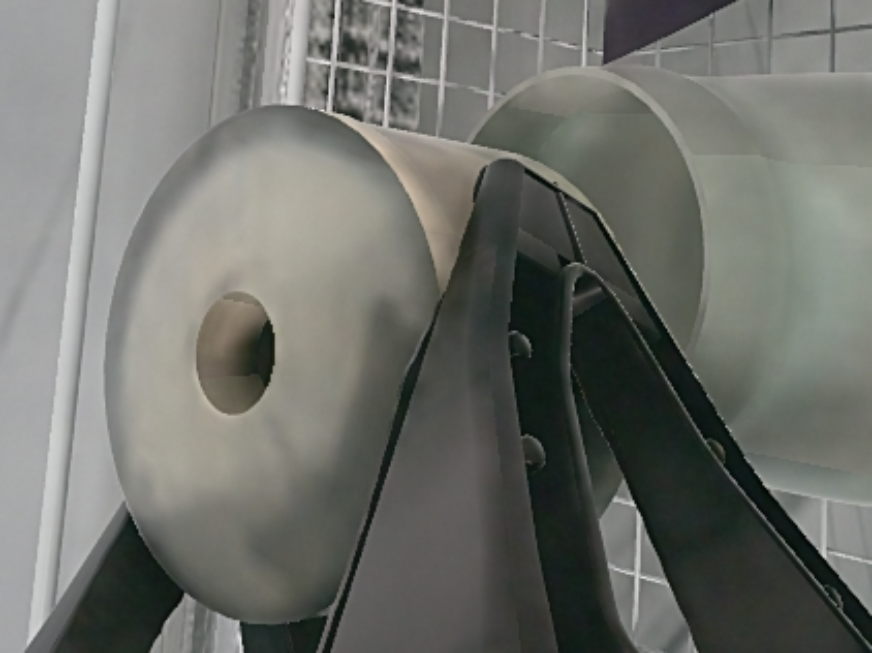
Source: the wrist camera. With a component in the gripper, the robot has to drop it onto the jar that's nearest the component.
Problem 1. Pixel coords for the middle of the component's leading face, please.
[466, 357]
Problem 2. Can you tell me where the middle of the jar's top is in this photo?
[554, 256]
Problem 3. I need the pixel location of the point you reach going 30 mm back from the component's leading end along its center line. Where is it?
[280, 353]
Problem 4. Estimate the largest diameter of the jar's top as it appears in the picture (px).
395 px
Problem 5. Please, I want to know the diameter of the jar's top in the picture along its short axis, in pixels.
275 px
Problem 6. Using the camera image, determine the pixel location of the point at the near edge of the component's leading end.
[647, 373]
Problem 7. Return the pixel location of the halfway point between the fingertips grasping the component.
[380, 311]
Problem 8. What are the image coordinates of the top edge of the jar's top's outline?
[560, 64]
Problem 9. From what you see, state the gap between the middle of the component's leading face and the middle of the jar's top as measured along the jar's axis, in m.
0.0065 m
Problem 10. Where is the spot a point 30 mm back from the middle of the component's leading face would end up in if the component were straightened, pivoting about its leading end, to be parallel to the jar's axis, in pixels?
[250, 352]
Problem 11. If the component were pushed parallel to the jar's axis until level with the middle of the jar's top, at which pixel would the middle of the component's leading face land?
[507, 357]
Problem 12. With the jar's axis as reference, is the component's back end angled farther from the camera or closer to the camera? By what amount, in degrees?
closer, 9.8 degrees
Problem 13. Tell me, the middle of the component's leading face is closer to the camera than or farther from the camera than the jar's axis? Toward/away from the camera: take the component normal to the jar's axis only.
farther
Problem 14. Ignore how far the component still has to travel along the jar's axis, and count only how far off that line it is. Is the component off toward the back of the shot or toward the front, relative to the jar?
Toward the back
